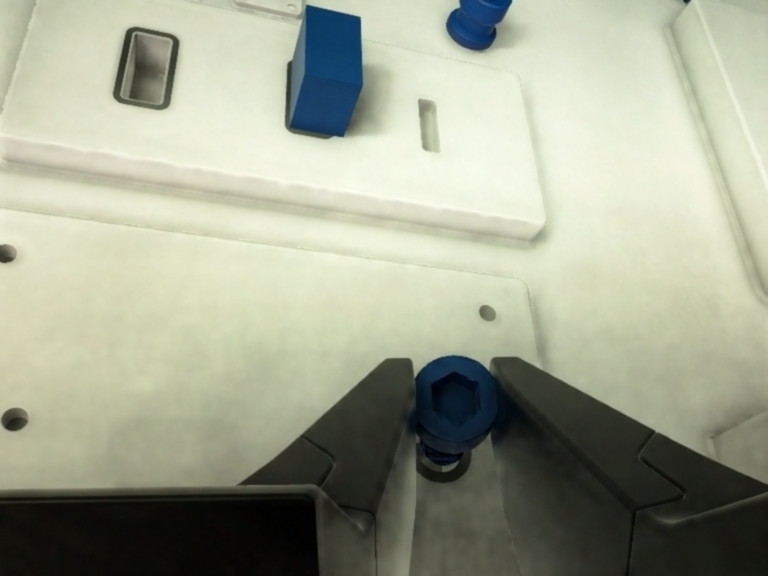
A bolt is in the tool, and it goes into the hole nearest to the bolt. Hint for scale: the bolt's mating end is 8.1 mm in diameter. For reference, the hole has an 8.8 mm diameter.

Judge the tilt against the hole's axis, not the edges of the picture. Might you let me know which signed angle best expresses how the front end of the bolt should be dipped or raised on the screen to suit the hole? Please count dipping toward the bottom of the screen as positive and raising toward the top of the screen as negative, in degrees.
+7.6°
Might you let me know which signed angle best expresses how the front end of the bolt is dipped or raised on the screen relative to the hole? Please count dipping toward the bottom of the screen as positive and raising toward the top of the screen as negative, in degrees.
-7.6°
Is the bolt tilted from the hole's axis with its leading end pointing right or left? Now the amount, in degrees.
right, 17.5°
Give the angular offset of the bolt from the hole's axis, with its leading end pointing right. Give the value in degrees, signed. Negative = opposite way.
17.5
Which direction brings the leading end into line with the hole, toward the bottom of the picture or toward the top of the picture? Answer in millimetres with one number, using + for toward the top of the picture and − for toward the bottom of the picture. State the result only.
0.3
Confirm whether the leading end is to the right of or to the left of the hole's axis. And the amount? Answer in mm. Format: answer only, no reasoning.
left, 0.5 mm
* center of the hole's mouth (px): (438, 447)
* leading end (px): (443, 442)
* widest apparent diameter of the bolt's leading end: 47 px
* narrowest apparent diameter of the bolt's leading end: 45 px
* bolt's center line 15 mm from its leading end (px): (449, 420)
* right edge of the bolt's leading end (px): (466, 443)
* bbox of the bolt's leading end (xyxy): [419, 419, 466, 465]
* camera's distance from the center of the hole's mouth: 13.6 cm
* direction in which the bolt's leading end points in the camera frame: [0.01, 0.41, 0.91]
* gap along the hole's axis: 3.5 mm
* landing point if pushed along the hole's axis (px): (436, 448)
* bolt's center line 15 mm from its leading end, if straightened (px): (476, 410)
